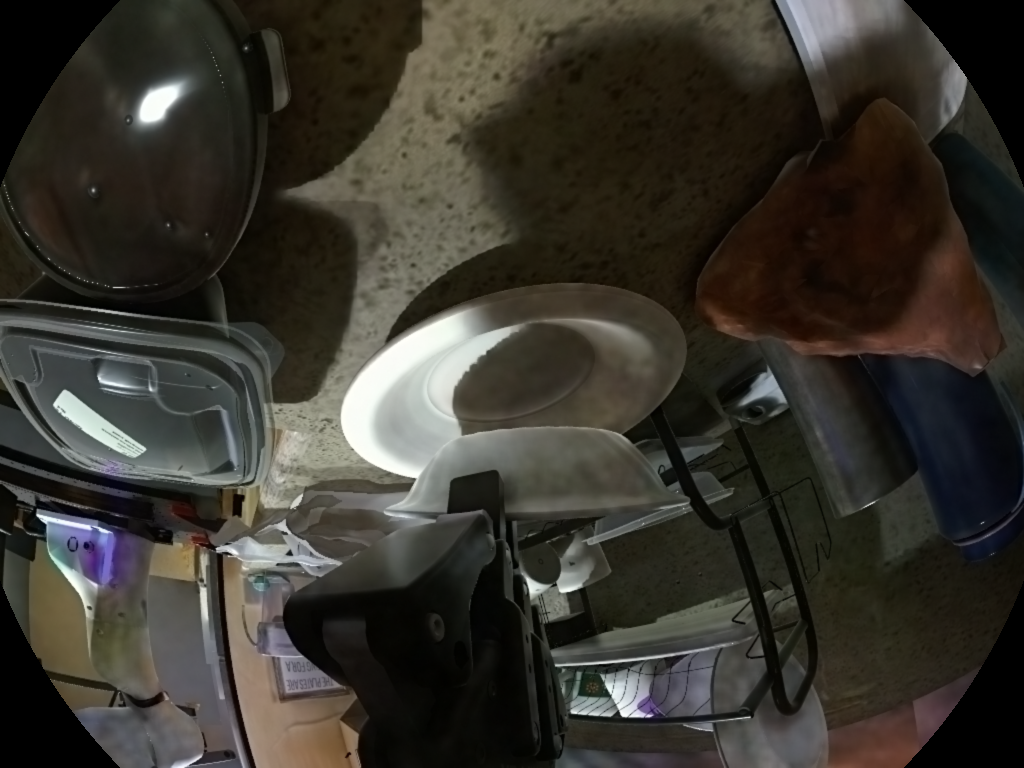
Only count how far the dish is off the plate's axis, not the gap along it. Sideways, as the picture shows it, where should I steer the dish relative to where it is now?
Further left

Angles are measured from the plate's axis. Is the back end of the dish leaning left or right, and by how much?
Left, 12.7°

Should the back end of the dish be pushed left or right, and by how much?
Right, 12.7°

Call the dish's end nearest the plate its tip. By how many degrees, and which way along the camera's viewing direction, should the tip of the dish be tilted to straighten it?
12.0° away from the camera

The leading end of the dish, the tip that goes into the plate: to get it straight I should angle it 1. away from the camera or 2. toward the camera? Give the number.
1

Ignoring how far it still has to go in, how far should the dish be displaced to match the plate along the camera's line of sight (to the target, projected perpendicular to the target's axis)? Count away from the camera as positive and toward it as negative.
+3 mm

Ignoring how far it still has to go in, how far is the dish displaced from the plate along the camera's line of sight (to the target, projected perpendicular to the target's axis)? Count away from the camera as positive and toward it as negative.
-3 mm

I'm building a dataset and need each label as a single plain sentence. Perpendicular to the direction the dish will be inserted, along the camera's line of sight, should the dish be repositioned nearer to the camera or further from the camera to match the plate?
It should be repositioned further from the camera.
